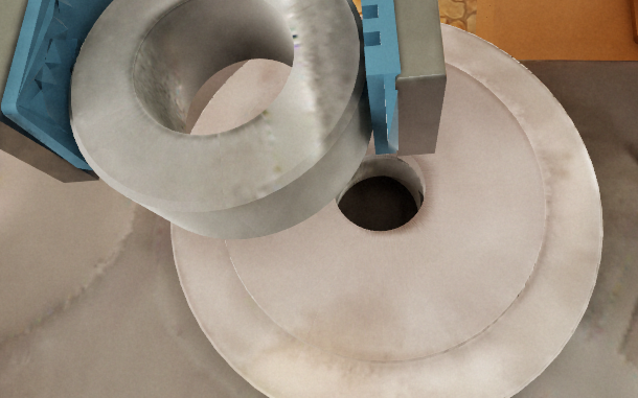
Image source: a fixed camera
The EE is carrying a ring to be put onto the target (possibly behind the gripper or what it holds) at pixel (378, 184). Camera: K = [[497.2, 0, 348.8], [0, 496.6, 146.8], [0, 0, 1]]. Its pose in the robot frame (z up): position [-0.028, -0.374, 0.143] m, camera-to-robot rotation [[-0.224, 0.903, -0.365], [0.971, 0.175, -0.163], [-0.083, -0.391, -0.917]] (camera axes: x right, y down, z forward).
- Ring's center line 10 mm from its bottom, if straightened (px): (233, 87)
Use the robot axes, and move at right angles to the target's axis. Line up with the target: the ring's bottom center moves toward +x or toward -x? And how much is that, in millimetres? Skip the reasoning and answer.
6.1 mm -x
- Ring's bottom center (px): (250, 116)
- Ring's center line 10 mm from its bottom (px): (232, 87)
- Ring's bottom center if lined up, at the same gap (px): (371, 104)
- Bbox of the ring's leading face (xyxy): [130, 14, 374, 240]
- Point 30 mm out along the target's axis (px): (374, 133)
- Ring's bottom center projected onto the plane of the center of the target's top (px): (295, 191)
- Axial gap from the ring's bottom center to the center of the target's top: 42.0 mm
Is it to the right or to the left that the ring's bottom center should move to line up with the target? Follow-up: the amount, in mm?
20.2 mm right
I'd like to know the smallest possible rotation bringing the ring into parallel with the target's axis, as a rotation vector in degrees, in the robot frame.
[-1, -1, 0]
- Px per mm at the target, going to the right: 4.0
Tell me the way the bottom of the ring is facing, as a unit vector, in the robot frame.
[-0.01, 0.02, -1.00]
